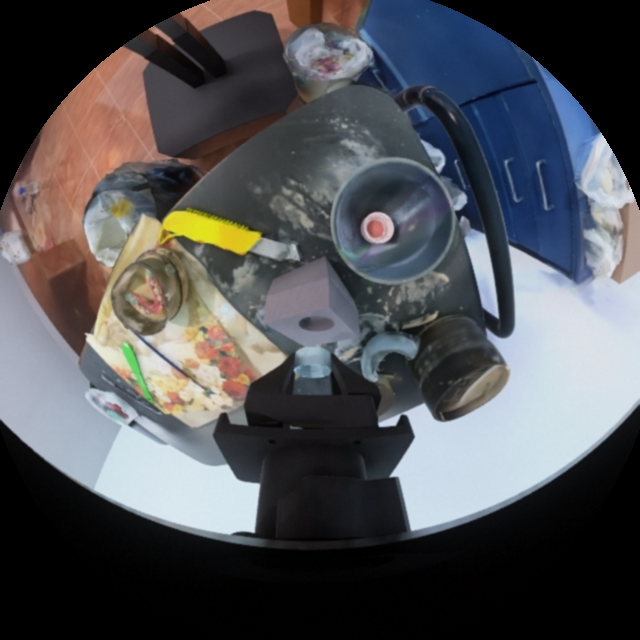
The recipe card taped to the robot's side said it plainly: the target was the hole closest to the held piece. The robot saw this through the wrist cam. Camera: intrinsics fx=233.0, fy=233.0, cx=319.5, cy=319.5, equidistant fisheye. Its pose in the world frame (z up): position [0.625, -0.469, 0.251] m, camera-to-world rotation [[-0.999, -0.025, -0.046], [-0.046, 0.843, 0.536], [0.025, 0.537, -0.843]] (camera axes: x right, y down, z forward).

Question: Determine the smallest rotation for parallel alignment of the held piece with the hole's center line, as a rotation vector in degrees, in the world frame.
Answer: [-9, 0, 0]
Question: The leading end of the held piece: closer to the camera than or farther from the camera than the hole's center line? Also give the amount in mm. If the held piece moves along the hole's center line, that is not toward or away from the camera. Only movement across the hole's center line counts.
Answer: Can't tell exactly from this view: somewhere between 11.0 mm closer and 1.0 mm closer. I'd look again from closer, or from another side.
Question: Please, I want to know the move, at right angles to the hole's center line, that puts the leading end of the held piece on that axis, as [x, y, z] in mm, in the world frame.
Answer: [-3.1, 4.8, -3.0]
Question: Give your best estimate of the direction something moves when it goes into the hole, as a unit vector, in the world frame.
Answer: [0.00, -0.53, -0.85]
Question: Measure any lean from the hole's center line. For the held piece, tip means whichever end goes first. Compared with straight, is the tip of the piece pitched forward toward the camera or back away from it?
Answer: The tip is pitched back away from the camera.
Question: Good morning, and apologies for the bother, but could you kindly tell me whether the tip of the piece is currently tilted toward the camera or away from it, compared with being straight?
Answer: Away
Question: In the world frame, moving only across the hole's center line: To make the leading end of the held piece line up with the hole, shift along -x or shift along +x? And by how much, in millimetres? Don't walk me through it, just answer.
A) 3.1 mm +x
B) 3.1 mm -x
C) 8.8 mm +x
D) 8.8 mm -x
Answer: B
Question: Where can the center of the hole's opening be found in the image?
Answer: x=316, y=324
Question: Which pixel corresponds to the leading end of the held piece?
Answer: x=312, y=354
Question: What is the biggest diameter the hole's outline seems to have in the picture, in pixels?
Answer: 36 px
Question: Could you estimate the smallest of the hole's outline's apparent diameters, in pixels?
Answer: 15 px
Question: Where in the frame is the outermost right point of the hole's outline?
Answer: x=334, y=324
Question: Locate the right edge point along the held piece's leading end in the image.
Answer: x=330, y=354
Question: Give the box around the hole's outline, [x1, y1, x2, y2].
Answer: [298, 316, 334, 331]
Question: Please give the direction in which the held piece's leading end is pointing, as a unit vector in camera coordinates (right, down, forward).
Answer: [-0.01, -0.83, 0.56]
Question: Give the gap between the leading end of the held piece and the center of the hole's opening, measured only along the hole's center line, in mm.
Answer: 30.8 mm
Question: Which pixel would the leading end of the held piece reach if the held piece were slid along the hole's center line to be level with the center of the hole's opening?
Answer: x=313, y=321
